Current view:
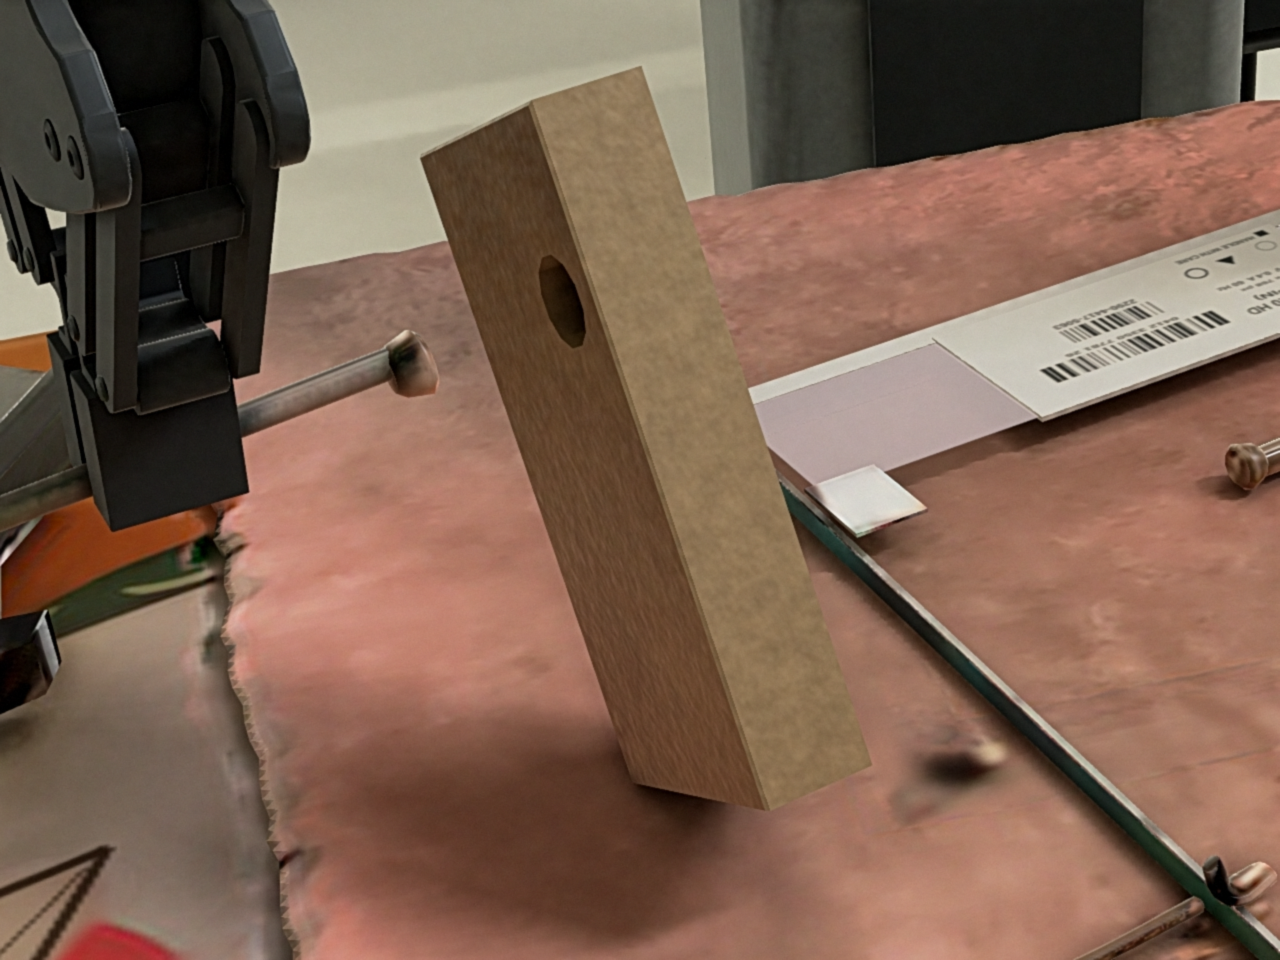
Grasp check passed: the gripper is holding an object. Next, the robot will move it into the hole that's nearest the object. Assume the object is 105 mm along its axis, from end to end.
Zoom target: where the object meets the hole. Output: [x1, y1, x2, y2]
[190, 100, 660, 570]
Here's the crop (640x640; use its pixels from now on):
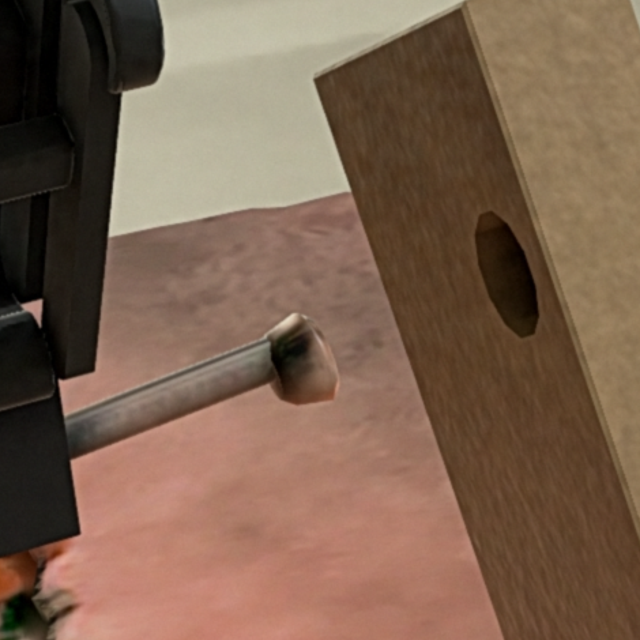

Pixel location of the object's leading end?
(323, 352)

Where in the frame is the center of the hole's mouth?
(506, 275)

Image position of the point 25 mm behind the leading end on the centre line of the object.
(86, 446)

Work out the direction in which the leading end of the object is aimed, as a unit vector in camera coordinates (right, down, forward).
[0.88, -0.37, 0.29]

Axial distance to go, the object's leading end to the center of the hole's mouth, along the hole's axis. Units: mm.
17.8 mm

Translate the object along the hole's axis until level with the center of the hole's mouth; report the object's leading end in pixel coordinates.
(484, 296)

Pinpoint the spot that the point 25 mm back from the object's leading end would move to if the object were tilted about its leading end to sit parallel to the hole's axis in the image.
(86, 435)

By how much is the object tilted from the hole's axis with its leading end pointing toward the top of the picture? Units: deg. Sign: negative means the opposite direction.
2.2

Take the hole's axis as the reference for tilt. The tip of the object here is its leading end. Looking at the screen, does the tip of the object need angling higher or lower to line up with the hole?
Lower

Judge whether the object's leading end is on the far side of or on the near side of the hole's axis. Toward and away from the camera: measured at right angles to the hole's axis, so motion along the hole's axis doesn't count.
Far side

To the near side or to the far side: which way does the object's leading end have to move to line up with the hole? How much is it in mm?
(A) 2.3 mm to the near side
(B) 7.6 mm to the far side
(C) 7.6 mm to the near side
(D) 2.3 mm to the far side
C

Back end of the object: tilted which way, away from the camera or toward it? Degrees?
Away from the camera, 4.3°

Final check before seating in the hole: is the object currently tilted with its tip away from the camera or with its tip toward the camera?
It is tilted with its tip 4.3° toward the camera.

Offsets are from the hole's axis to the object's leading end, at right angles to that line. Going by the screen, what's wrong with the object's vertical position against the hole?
It's low
